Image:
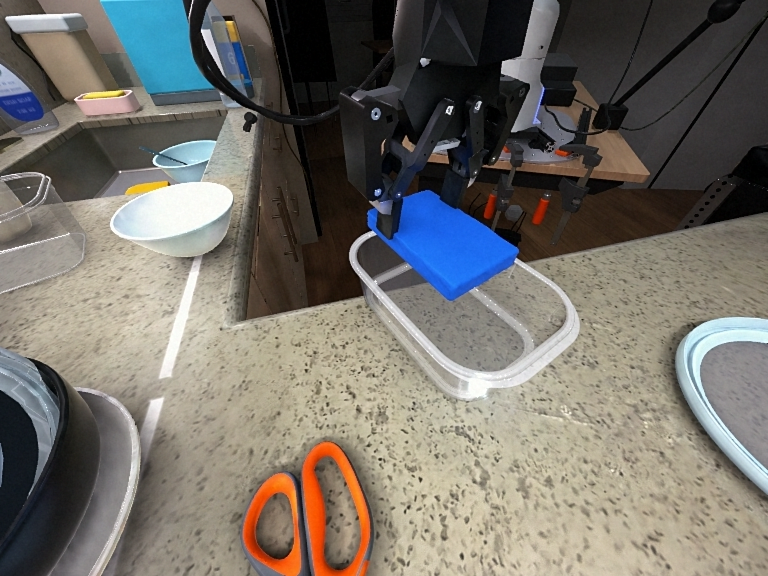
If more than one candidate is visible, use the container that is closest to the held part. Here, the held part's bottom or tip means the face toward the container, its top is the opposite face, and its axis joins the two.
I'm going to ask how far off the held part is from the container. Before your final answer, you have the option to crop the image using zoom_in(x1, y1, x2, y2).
zoom_in(330, 120, 690, 480)
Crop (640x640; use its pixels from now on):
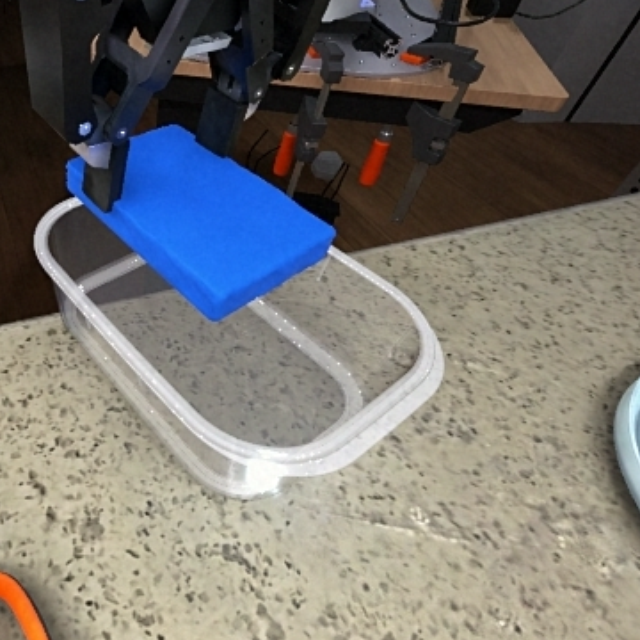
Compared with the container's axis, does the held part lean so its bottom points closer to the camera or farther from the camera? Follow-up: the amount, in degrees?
0°
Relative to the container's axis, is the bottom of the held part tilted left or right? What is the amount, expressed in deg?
Left, 2°
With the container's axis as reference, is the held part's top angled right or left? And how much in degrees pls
Right, 2°
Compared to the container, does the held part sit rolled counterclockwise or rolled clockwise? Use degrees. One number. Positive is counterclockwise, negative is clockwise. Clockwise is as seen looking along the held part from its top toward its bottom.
0
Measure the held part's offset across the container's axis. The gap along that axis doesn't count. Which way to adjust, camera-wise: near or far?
Near.
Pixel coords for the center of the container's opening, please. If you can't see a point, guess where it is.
(214, 273)
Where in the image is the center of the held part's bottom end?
(187, 220)
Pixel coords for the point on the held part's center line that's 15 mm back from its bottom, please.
(192, 195)
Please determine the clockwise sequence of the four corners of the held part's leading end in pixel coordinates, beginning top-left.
(63, 187), (171, 148), (330, 259), (211, 326)
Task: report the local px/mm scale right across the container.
2.1
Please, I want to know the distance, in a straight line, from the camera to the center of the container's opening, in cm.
25.2 cm
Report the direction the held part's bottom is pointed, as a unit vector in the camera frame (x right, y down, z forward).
[-0.02, 0.68, 0.73]
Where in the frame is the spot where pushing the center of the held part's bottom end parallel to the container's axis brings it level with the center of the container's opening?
(184, 244)
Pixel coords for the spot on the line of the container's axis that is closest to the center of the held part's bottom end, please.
(219, 249)
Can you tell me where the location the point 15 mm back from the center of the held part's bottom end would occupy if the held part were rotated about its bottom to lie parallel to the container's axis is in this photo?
(191, 195)
